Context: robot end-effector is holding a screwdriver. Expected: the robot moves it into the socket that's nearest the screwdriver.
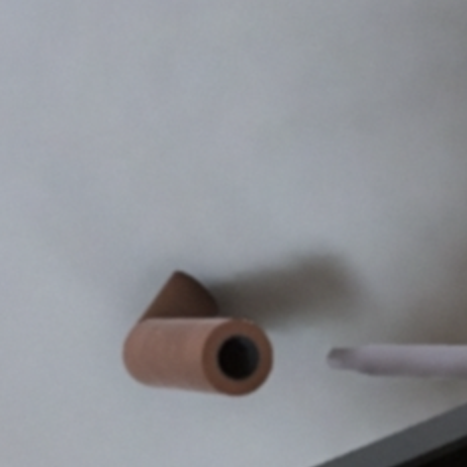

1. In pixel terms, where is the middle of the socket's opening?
(238, 357)
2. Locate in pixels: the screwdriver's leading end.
(328, 359)
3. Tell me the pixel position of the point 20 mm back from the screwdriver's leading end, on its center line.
(391, 360)
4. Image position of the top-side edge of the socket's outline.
(239, 335)
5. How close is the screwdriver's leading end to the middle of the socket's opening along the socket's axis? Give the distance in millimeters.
27.0 mm
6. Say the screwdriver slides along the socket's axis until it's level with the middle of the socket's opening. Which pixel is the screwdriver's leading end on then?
(257, 355)
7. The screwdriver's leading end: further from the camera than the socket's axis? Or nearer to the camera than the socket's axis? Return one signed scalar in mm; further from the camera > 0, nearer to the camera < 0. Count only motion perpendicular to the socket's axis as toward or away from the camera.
3.7
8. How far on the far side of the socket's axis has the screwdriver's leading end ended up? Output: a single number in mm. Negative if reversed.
3.7
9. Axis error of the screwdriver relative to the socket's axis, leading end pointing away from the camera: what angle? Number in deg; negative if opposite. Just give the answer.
0
